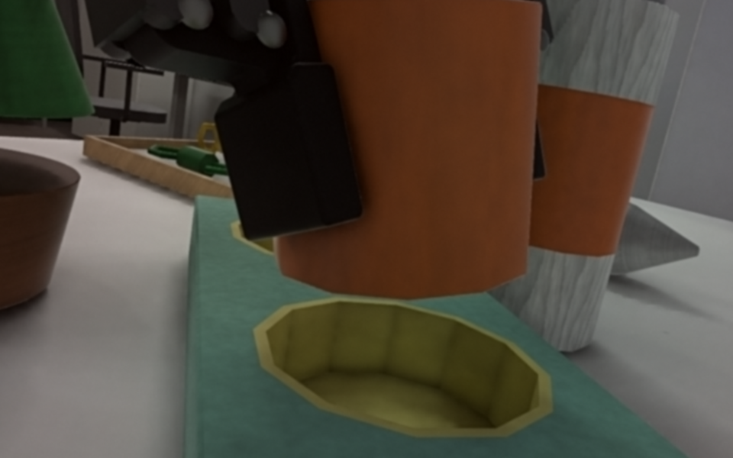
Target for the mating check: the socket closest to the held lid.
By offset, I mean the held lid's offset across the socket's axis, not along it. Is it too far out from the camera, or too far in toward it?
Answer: Too far out from the camera, 4 mm.
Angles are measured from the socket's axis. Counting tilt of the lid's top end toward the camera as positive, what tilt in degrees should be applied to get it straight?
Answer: -2°
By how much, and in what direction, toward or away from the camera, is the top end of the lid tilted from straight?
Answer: 2° toward the camera
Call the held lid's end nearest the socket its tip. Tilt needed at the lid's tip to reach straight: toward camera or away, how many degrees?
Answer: Toward, 2°
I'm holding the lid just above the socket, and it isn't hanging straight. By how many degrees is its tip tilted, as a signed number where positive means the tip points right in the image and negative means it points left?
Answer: 10°
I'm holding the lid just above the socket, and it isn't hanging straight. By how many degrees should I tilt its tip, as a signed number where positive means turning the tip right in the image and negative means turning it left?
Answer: -10°
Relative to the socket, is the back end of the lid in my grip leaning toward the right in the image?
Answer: No
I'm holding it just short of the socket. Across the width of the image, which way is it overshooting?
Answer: To the left.
